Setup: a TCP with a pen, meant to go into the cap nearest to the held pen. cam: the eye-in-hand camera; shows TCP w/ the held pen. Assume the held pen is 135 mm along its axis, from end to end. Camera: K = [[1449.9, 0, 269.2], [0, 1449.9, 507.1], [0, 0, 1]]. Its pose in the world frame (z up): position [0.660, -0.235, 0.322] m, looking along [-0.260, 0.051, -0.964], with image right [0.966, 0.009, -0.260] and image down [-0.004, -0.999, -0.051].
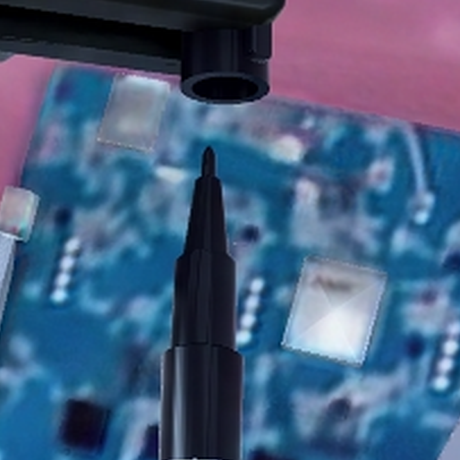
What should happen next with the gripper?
Tilt the pen's tail end 6° farther from the camera, pivoting on its leading end. Move the pen 1.7 mm right. Then slide it straight in.

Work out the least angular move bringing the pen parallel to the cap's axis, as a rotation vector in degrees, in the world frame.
[6, 0, -2]

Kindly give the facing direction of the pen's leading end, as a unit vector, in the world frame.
[-0.03, 0.99, -0.14]

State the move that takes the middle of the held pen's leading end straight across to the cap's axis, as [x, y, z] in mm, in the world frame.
[1.6, 0.0, -0.7]
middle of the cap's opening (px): (224, 88)
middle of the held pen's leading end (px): (209, 146)
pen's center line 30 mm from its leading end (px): (201, 386)
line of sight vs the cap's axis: 69°
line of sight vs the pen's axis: 65°
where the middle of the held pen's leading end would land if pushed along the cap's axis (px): (210, 87)
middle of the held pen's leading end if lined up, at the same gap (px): (223, 147)
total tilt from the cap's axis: 6°
